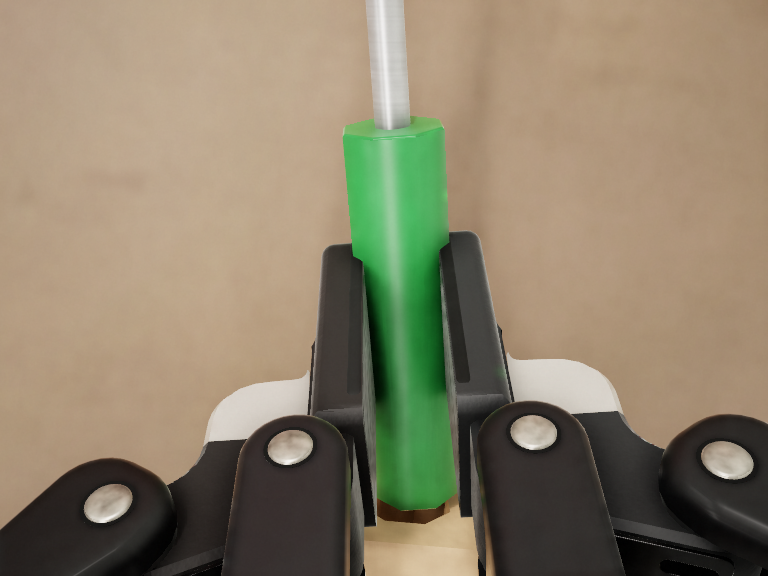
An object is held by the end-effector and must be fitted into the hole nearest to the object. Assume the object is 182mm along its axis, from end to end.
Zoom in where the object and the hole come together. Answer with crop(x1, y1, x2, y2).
crop(240, 140, 640, 540)
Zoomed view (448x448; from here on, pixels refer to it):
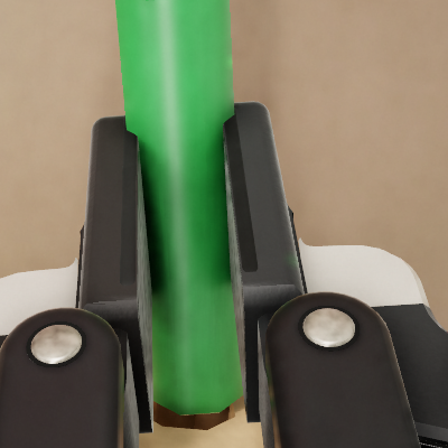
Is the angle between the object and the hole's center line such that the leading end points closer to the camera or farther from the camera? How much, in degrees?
8 degrees farther
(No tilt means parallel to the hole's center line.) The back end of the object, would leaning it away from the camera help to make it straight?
Yes
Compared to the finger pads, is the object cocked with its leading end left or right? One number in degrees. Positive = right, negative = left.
0
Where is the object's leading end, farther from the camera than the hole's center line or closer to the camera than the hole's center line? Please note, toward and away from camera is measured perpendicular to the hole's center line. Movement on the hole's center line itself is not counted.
farther
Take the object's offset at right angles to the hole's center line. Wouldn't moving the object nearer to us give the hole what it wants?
Yes
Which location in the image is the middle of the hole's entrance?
(182, 401)
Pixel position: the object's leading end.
(197, 386)
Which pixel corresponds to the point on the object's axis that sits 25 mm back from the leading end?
(187, 235)
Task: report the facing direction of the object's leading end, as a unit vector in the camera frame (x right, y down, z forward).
[0.07, 0.92, 0.38]
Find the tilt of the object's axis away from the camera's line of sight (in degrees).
55
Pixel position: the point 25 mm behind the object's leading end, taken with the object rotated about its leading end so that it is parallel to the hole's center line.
(218, 228)
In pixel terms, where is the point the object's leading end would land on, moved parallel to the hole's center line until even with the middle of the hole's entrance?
(195, 399)
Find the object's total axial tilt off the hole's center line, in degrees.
12
